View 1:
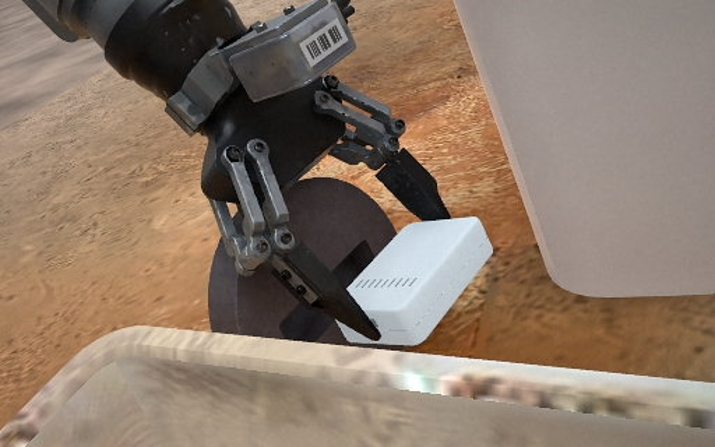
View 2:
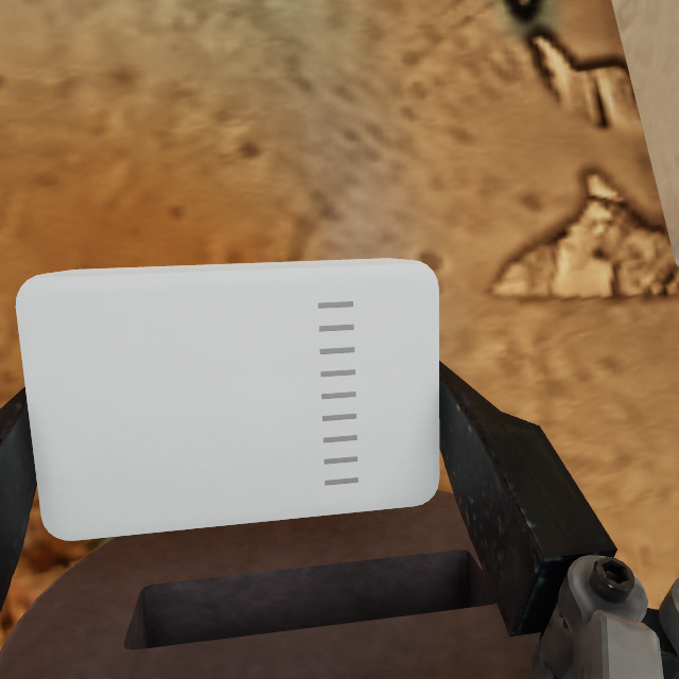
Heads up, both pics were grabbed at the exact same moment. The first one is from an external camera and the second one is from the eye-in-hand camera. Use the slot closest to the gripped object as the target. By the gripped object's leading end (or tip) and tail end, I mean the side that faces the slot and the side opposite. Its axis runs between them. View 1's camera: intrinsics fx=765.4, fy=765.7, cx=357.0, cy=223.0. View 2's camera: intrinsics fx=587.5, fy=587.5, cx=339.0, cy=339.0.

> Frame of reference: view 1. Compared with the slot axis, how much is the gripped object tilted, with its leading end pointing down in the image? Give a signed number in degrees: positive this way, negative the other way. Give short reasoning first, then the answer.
Leading end at [376, 279]
50 mm back along its center line: [450, 277]
If it were straight, that would be at [450, 276]
The difference has a component of 1.3 px down in the image
At about 2.04 px/mm, that's 1.3 / 2.04 = 0.6 mm
Its tail end leans asin(0.6 / 50) = 1° that way, so its leading end points up in the image
Final answer: -1

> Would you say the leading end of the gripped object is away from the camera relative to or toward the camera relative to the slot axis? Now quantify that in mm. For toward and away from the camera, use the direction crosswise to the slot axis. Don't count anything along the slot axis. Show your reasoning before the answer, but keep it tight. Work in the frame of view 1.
View 1: leading end at [376, 279], slot at [333, 296]
View 2: leading end at [251, 503], slot at [315, 594]
Let g be the gap along the axis, d the offset away from view 1's camera, and s the offset downward in view 1
s ≈ -8.0 mm
In view 1 it looks 23.7 mm out along the axis: 0.68 g + 0.73 d + 0.01 s = 23.7
In view 2 it looks -12.9 mm across the axis (right is positive): -0.86 d + 0.51 s = -12.9
Solving: g = 24.0 mm, d = 10.3 mm
Final answer: 10.3 mm away

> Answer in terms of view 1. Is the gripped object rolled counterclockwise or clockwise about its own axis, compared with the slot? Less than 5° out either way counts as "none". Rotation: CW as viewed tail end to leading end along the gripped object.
none

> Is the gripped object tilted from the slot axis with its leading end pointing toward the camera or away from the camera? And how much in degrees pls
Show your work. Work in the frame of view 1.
Leading end at [376, 279]
50 mm back along its center line: [450, 277]
If it were straight, that would be at [450, 276]
The difference has a component of 0.2 px toward the camera
At about 1.26 px/mm, that's 0.2 / 1.26 = 0.2 mm
Its tail end leans asin(0.2 / 50) = 0° that way
Final answer: 0°

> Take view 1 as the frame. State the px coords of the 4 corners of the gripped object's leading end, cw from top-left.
[405, 224], [420, 255], [345, 340], [327, 307]

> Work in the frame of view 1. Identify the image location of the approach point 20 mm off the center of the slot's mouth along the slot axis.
[359, 295]

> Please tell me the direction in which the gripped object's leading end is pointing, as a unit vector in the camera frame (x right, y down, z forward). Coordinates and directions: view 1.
[-0.71, 0.07, 0.70]

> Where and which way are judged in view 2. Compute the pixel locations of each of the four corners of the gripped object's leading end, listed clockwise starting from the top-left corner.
[82, 500], [406, 470], [433, 508], [52, 547]

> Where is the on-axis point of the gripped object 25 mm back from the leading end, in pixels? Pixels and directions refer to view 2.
[244, 393]

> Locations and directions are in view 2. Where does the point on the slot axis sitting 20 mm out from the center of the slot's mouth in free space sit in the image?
[311, 512]

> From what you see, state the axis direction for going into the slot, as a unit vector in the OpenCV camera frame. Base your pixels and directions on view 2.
[0.04, 0.98, 0.17]

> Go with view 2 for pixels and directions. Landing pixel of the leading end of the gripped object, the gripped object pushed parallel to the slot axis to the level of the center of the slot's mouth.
[258, 602]

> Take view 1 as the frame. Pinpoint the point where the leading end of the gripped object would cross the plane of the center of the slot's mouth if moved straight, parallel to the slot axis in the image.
[346, 281]
